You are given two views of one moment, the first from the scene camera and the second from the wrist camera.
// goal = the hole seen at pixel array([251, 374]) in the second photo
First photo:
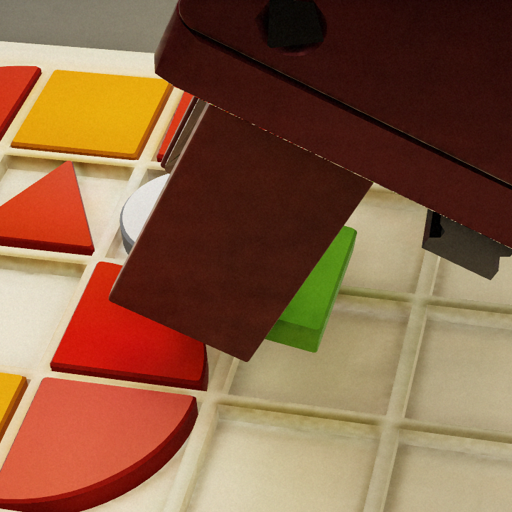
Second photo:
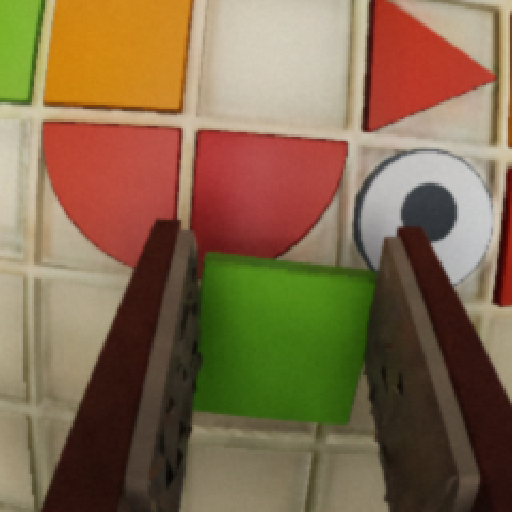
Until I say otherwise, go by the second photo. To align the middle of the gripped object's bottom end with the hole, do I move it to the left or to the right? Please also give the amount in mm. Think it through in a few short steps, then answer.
Leading end at [279, 338], hole at [251, 374]
Gap along the axis ≈ 10.4 mm
Pushed straight in, it lands at [277, 320]
Its miss has a component of 28.0 px to the right
Scale that way ≈ 5.61 px/mm
Offset = 28.0 / 5.61 = 5.0 mm
Answer: left, 5.0 mm

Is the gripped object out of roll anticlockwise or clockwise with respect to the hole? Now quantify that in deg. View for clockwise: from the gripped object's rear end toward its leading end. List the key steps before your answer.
Across its leading end, its midline runs from [197, 328] to [360, 345]
Matched to the hole, that would run from [197, 331] to [360, 342]
So it's rolled about 2° clockwise
Answer: clockwise, 2°

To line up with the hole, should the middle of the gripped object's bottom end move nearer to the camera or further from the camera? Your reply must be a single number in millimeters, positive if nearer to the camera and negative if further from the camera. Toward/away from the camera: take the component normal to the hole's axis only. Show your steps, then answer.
The second photo: leading end at [279, 338], hole at [251, 374]
The first photo: leading end at [259, 277], hole at [319, 346]
Let g be the gap along the axis, d the offset away from the second photo's camera, and s the offset to the right in the second photo
s ≈ 5.0 mm
In the second photo it looks -5.9 mm out along the axis: 0.37 g + 0.93 d - 0.06 s = -5.9
In the first photo it looks 11.7 mm out along the axis: 0.7 g - 0.08 d + 0.71 s = 11.7
Solving: g = 10.5 mm, d = -10.2 mm
Answer: -10.2

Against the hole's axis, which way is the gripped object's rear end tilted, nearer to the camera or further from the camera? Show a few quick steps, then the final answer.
If it were straight, the gripped object would be seen about 18° from end-on
It's seen about 27° from end-on
Its rear end leans 27 - 18 = 9° further from the camera, so its leading end points nearer to the camera
Answer: further

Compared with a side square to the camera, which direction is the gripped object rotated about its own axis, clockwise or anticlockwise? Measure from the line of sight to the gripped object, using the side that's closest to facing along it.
clockwise
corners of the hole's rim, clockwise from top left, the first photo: [259, 284], [413, 302], [387, 416], [220, 393]
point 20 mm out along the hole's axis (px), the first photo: [316, 255]
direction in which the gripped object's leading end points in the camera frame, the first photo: [-0.11, 0.69, 0.72]
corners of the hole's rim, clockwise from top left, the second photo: [183, 296], [331, 308], [314, 442], [175, 431]
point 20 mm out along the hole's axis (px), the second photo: [249, 423]
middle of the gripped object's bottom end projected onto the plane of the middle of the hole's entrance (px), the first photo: [262, 323]

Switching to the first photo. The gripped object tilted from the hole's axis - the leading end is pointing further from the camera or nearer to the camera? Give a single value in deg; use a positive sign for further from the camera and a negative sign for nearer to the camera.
+2

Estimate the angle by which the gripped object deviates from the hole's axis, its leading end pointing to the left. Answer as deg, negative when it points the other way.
+9
